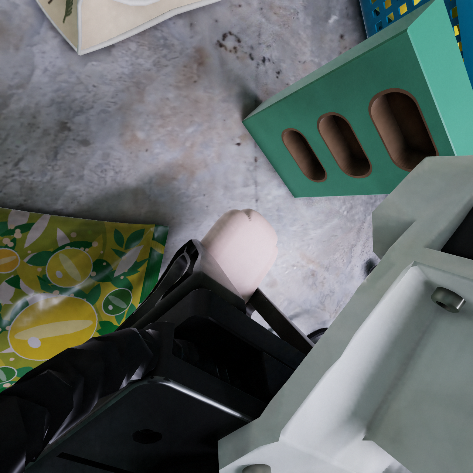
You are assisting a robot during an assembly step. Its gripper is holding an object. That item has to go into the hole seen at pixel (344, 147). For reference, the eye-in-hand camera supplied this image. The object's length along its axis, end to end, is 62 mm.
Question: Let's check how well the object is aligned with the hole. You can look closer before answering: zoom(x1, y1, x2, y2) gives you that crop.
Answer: zoom(170, 110, 410, 350)
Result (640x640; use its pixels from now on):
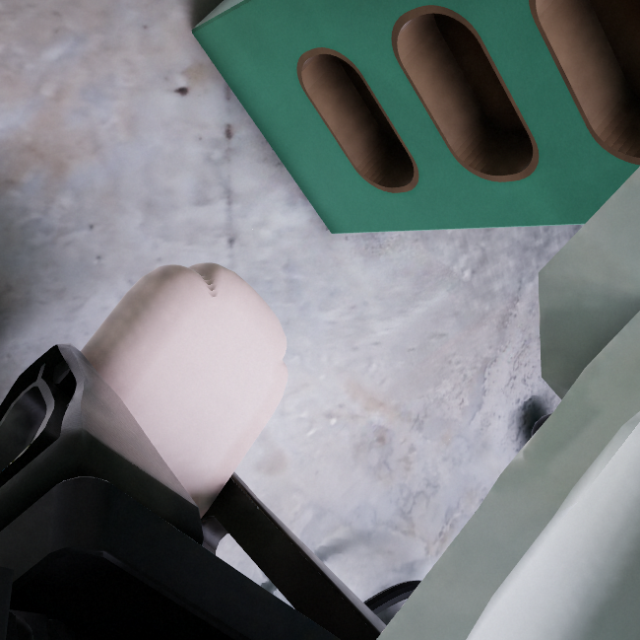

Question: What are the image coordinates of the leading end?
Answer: (247, 290)

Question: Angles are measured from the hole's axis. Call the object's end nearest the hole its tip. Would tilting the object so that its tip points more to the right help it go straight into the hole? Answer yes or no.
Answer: yes

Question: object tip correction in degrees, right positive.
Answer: 6.3

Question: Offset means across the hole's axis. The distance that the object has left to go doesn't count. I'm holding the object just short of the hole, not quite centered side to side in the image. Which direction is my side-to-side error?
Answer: Leftward.

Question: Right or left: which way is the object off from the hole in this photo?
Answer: It's off to the left.

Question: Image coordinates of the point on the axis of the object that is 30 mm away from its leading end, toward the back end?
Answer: (167, 399)

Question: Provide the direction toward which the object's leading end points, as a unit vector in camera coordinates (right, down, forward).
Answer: [0.58, -0.77, 0.27]

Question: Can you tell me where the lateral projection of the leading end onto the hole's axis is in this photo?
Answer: (289, 292)

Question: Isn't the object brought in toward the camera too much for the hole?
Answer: No

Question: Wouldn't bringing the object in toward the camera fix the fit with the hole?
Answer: Yes

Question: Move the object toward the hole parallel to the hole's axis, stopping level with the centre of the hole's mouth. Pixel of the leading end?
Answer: (411, 113)

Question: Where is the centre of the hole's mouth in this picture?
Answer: (464, 99)

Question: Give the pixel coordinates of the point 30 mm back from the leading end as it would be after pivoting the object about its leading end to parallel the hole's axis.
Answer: (155, 389)
